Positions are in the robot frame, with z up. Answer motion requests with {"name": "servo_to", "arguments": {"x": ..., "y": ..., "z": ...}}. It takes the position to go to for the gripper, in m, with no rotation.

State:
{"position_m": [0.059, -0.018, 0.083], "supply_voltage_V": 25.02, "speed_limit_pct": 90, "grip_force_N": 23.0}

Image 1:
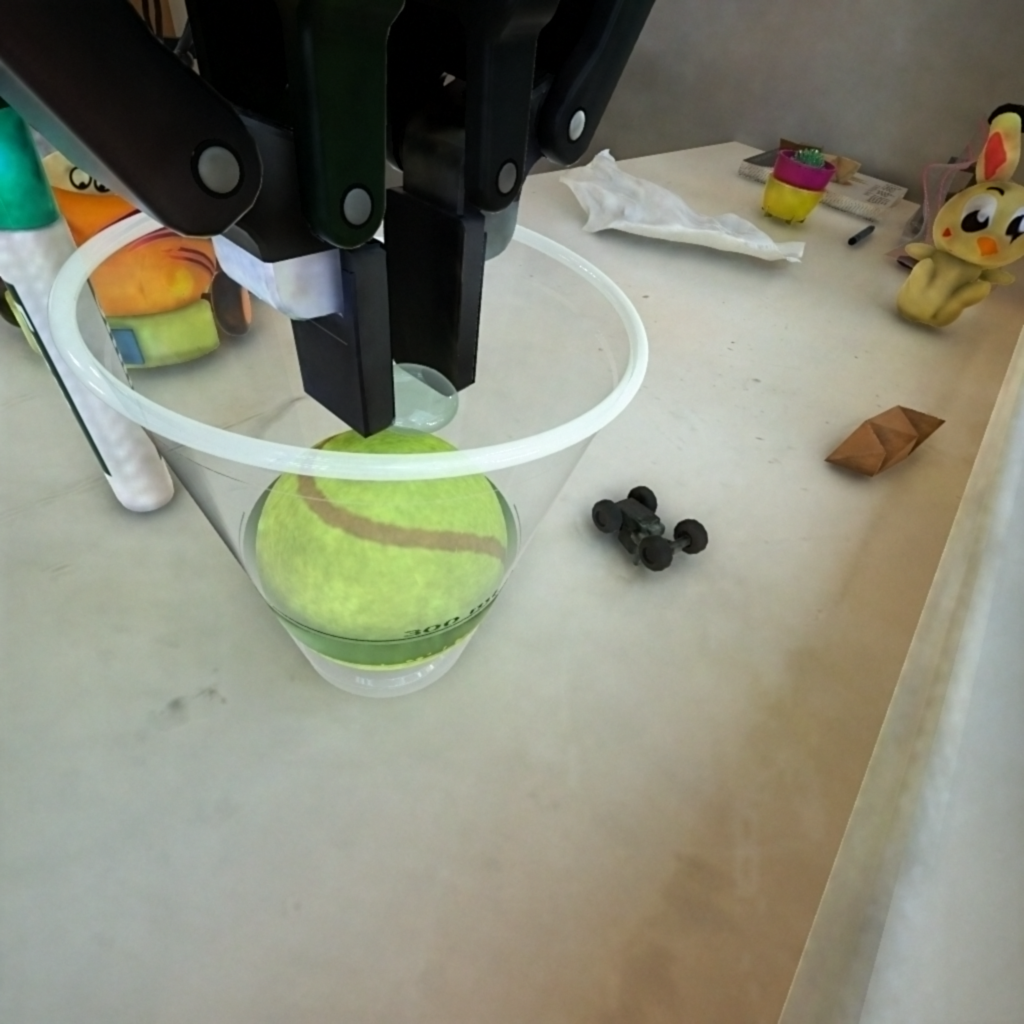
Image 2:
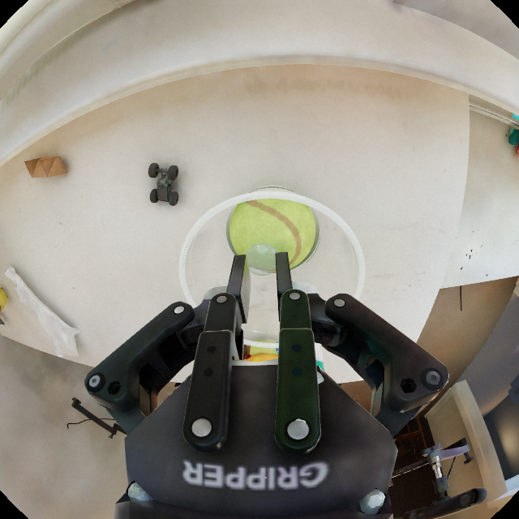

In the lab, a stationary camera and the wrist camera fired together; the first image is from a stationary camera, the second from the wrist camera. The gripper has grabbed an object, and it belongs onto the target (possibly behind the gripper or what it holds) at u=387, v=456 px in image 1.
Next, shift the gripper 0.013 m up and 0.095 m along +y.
{"name": "servo_to", "arguments": {"x": 0.059, "y": 0.077, "z": 0.096}}

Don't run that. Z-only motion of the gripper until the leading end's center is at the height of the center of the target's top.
{"name": "servo_to", "arguments": {"x": 0.059, "y": -0.018, "z": 0.072}}
